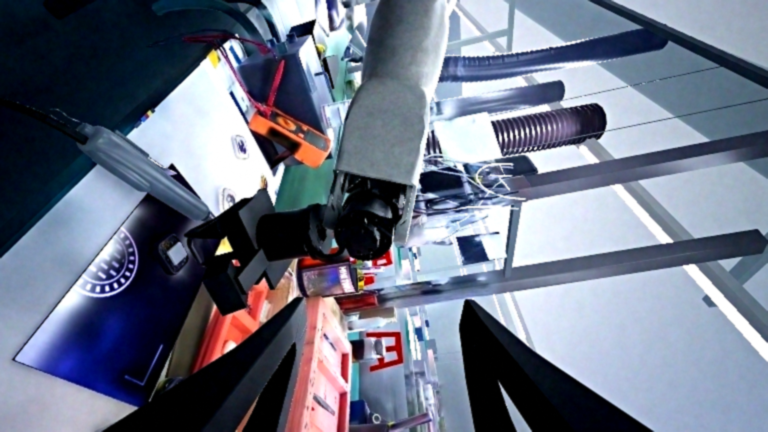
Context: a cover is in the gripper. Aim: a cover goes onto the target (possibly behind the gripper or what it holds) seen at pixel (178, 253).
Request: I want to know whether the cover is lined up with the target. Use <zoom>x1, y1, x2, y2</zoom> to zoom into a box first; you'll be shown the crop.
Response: <zoom>150, 180, 250, 280</zoom>
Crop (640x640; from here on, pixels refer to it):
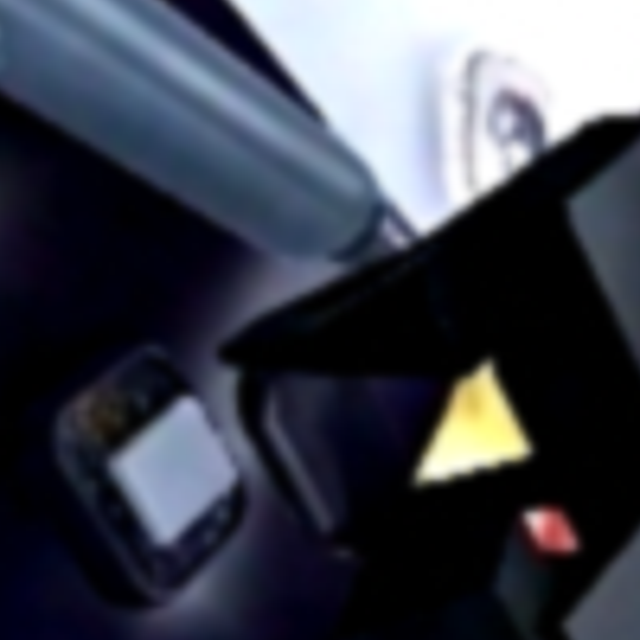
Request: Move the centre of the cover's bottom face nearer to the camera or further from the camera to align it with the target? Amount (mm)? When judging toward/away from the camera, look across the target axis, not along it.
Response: nearer, 3.0 mm
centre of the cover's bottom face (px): (318, 435)
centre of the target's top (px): (183, 468)
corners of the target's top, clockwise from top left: (117, 458), (196, 391), (245, 477), (170, 547)
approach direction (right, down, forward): [-0.98, 0.18, 0.11]
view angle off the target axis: 50 deg
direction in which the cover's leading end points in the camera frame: [-0.97, 0.22, 0.04]
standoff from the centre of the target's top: 26.5 mm
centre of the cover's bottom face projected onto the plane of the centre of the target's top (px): (194, 459)
